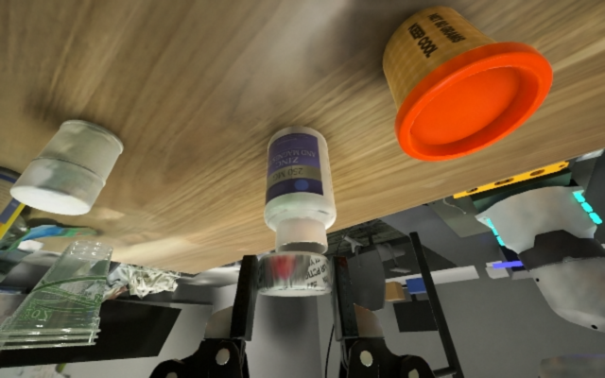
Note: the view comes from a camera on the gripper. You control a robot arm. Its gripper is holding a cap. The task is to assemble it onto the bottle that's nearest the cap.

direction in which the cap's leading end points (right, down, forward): [-0.02, -0.87, 0.49]

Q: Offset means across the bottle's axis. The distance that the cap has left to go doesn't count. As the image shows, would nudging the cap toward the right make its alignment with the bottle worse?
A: No

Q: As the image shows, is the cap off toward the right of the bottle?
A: No

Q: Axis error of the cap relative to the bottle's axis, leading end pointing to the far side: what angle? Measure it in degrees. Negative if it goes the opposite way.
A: -4

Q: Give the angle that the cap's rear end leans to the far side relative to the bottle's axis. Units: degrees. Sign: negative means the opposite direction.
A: 4
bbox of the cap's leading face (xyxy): [259, 250, 327, 265]
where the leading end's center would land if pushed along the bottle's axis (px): (293, 249)
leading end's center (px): (293, 258)
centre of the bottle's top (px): (301, 250)
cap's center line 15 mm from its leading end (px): (293, 287)
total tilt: 4°
